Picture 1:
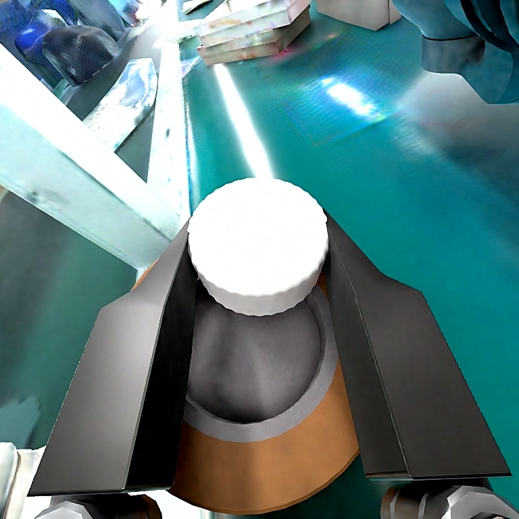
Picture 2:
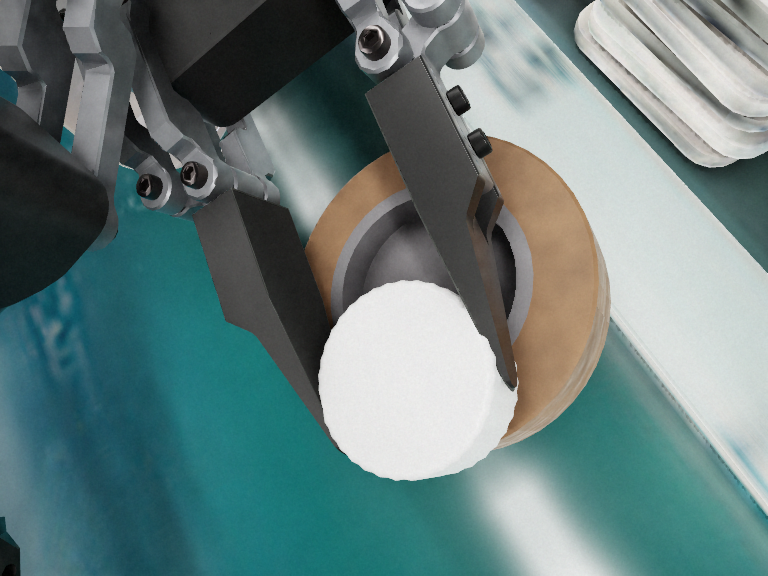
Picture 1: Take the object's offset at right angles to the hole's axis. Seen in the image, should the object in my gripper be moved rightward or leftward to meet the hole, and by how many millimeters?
Leftward, 7.0 mm

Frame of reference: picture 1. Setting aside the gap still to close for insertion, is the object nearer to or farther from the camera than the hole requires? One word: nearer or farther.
farther

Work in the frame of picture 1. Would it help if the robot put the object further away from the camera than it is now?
No
